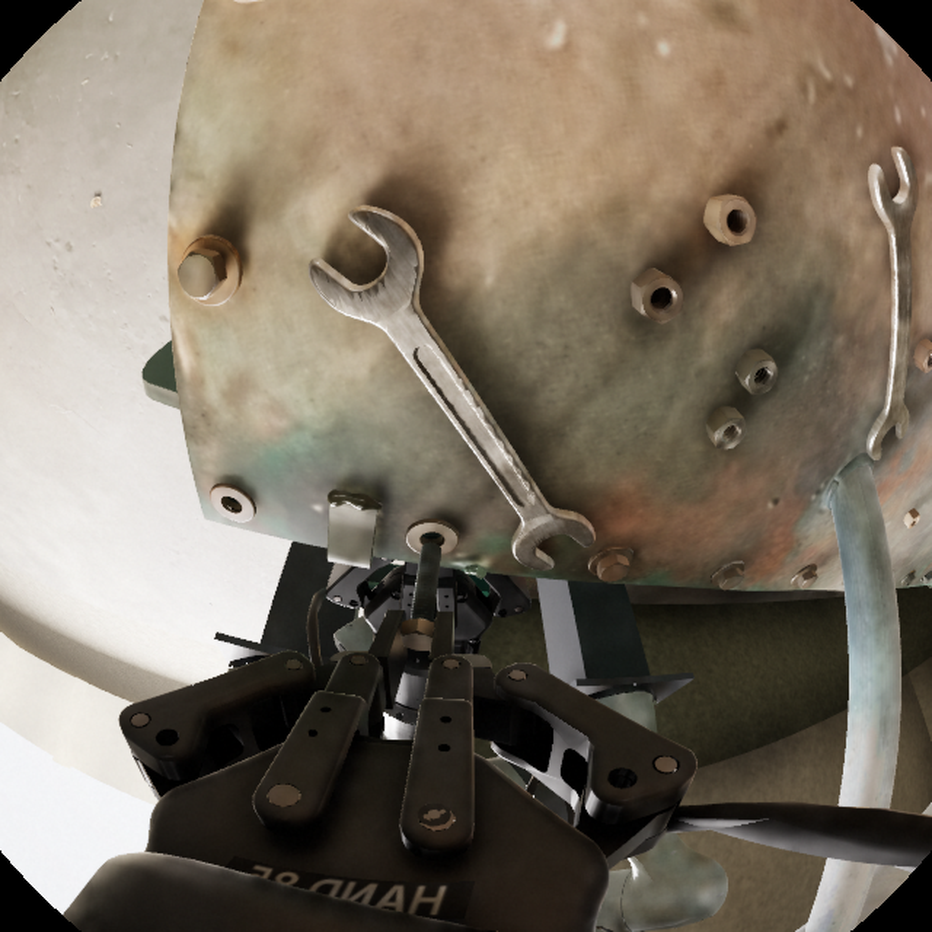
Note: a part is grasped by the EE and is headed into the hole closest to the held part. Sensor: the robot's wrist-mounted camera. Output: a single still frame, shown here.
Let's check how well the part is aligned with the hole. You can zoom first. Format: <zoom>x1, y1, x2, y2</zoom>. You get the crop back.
<zoom>360, 510, 510, 660</zoom>
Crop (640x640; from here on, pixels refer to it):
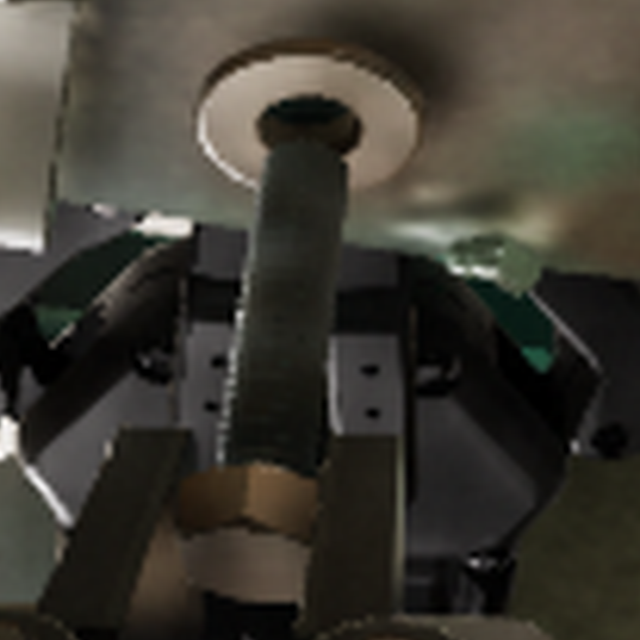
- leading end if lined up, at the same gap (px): (308, 154)
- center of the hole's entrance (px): (309, 130)
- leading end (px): (306, 164)
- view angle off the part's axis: 50°
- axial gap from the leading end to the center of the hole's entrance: 3.3 mm
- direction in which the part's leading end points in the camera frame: [0.05, -0.62, 0.78]
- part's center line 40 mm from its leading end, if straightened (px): (288, 508)
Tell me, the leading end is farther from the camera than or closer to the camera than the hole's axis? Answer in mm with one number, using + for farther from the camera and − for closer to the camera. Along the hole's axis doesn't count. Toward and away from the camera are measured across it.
1.5
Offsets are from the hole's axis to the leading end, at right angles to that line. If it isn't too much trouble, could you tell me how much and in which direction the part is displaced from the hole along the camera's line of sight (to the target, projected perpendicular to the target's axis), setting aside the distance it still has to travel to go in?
1.5 mm away from the camera
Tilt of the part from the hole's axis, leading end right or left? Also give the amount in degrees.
right, 3°
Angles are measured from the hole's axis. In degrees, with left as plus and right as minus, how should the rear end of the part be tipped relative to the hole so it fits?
-3°
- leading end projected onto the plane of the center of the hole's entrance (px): (308, 139)
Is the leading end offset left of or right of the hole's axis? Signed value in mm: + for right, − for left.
-0.1
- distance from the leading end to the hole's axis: 1.5 mm
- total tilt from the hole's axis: 3°
